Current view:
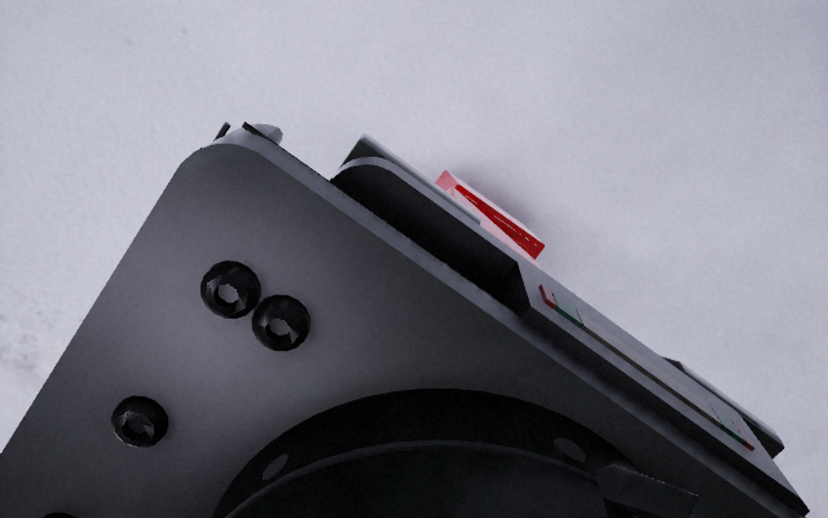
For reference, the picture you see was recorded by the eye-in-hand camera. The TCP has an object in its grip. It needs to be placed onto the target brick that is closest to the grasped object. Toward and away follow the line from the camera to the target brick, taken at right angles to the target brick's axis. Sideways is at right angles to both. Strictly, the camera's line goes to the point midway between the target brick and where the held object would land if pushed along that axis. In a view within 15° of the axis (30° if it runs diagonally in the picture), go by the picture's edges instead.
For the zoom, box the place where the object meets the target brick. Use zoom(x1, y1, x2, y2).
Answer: zoom(230, 120, 590, 480)
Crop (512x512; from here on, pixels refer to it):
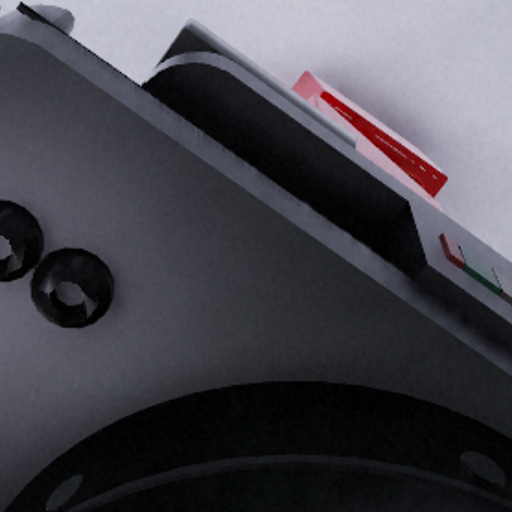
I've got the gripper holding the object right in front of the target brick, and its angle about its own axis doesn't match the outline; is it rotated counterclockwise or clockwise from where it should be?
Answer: It's rotated 6° clockwise from where it should be.
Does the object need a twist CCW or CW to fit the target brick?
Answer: It needs a 6° twist CCW.
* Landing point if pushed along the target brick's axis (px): (311, 195)
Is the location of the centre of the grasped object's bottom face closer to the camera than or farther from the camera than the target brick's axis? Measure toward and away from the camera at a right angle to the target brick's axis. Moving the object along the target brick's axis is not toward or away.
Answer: Closer
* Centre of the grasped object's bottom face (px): (319, 210)
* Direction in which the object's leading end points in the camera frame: [0.03, -0.34, 0.94]
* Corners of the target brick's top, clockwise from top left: (327, 101), (444, 183), (354, 298), (237, 223)
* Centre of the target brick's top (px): (341, 203)
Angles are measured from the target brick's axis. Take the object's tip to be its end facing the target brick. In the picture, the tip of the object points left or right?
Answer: right
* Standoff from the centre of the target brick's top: 8 mm
